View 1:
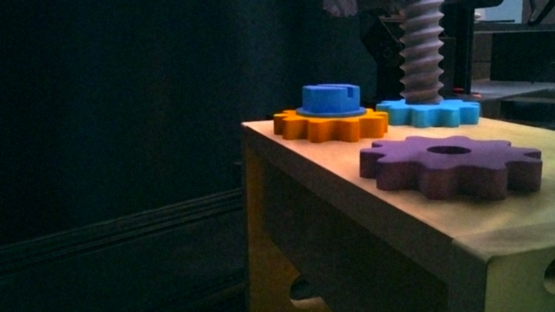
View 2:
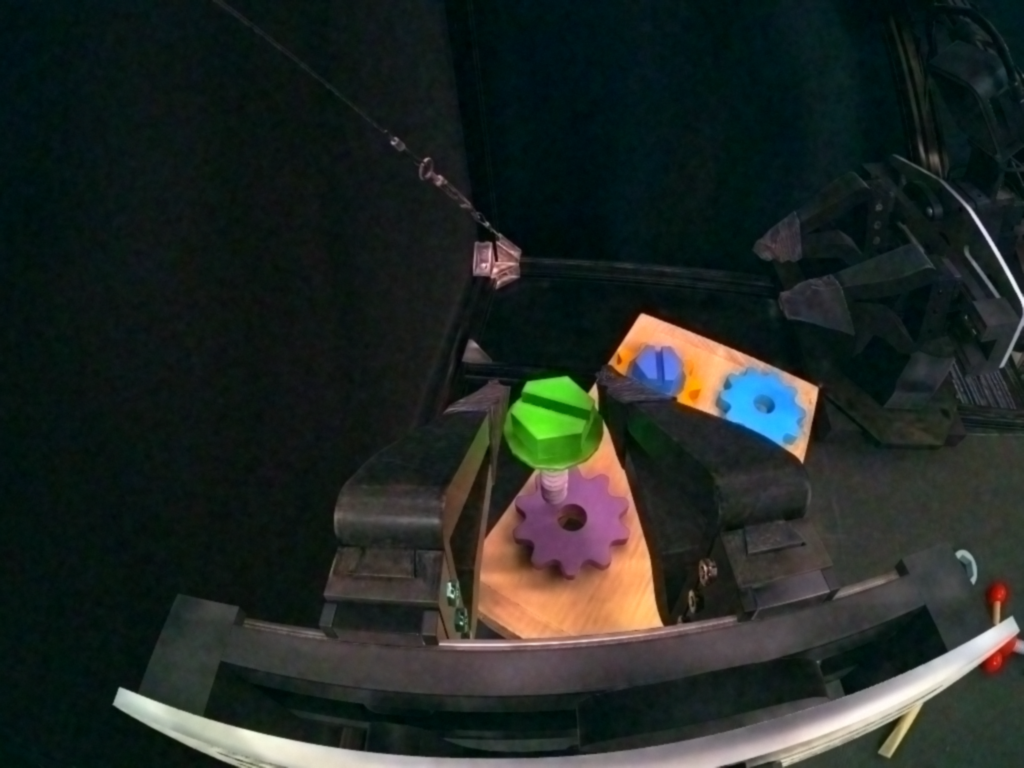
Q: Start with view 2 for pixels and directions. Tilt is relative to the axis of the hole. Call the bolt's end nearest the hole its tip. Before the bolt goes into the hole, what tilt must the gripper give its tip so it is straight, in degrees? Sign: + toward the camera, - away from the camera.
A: -1.9°
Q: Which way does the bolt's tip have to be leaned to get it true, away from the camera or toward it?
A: Away
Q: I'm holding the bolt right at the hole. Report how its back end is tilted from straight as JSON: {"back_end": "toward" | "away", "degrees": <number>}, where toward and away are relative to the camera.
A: {"back_end": "away", "degrees": 1.9}
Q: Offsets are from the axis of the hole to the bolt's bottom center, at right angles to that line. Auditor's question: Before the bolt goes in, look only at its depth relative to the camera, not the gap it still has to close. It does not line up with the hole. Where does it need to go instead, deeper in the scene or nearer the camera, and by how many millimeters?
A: Nearer the camera, 5 mm
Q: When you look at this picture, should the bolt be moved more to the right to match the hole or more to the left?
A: right
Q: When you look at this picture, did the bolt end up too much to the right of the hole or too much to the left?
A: left
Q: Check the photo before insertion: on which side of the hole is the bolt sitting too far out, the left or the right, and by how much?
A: The left, 8 mm
